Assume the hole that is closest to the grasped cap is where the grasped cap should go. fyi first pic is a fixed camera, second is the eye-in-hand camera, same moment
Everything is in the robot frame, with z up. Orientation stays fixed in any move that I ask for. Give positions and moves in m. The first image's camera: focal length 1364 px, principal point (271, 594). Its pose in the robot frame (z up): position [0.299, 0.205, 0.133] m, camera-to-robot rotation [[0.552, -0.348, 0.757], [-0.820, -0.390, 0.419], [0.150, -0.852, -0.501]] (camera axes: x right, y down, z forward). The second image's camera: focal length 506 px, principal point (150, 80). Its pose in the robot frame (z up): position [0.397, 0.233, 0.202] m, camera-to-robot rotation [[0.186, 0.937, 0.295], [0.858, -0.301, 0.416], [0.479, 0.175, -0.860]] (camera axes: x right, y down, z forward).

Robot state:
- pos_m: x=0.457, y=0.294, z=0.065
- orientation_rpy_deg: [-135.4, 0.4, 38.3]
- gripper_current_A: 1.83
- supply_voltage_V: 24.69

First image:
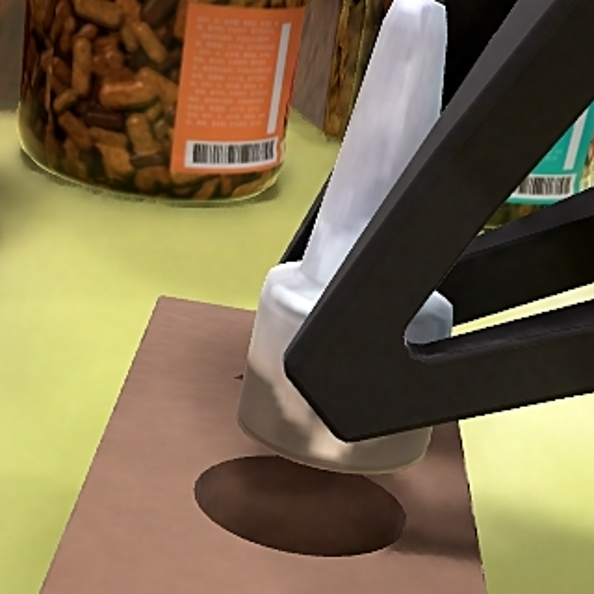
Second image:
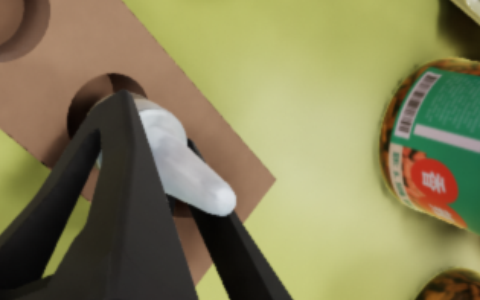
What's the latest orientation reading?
[-135.4, 0.4, 38.3]
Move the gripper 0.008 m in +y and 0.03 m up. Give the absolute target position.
x=0.457, y=0.302, z=0.095
